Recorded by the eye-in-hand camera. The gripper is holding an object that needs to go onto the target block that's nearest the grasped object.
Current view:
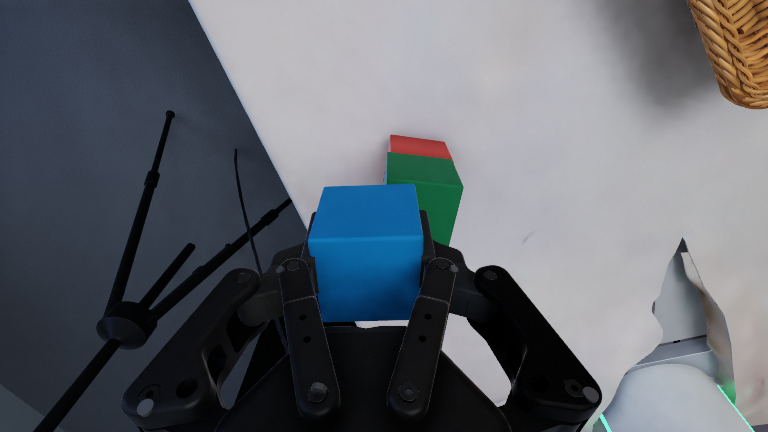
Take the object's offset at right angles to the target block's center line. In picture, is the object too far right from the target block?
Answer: No

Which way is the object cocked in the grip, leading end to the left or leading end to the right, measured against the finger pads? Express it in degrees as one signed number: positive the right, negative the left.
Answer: 0.9

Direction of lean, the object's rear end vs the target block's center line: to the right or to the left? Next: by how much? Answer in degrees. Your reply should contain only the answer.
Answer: left, 0.4°

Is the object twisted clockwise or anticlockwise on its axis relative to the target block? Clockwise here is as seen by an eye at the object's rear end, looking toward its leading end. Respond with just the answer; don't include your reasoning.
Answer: anticlockwise

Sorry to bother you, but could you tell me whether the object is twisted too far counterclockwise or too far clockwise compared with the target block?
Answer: Counterclockwise

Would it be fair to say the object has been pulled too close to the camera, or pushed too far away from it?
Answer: pulled

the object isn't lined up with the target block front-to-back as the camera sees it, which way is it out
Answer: forward, toward the camera

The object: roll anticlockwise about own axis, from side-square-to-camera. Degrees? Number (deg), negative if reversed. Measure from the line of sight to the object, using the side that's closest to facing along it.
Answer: 5.6
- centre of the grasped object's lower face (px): (371, 223)
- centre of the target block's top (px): (420, 215)
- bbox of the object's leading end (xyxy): [323, 182, 415, 259]
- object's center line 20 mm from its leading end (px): (370, 244)
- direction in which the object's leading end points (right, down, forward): [0.00, -0.53, 0.85]
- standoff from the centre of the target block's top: 36 mm
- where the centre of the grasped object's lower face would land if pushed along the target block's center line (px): (373, 195)
